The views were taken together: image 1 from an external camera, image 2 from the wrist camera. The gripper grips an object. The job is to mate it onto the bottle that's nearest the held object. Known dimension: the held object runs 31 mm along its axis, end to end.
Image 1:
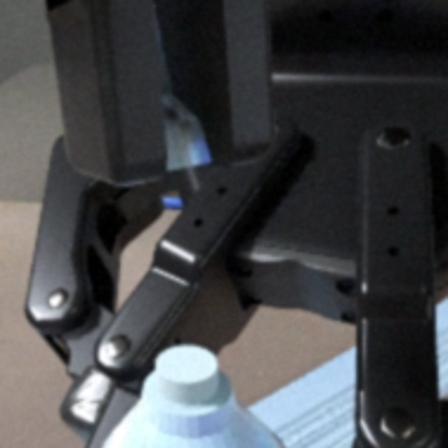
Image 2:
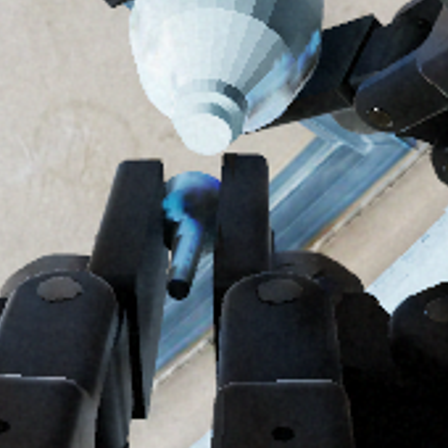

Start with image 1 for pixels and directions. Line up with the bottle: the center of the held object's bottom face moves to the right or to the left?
Right

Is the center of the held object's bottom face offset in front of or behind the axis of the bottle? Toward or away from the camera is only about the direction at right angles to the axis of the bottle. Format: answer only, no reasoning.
Behind

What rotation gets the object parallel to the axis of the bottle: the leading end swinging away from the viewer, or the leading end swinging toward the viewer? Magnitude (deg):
21° away

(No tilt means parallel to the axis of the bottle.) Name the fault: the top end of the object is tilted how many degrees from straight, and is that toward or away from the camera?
21 degrees away from the camera

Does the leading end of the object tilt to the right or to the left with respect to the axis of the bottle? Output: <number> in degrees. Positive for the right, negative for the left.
+7

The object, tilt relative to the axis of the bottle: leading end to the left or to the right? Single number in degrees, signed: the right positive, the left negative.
+7
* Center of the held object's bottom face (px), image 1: (166, 171)
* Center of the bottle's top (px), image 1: (186, 363)
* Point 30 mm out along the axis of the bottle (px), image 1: (176, 172)
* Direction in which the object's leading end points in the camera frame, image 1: [0.20, 0.98, 0.09]
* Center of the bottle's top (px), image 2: (205, 134)
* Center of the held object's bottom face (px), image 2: (194, 211)
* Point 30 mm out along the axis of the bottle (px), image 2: (188, 245)
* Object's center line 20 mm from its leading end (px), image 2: (182, 255)
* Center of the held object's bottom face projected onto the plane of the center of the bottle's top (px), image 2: (210, 109)
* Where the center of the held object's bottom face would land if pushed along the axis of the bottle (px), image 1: (176, 342)

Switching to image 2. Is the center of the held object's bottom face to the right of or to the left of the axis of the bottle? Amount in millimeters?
0.1 mm right
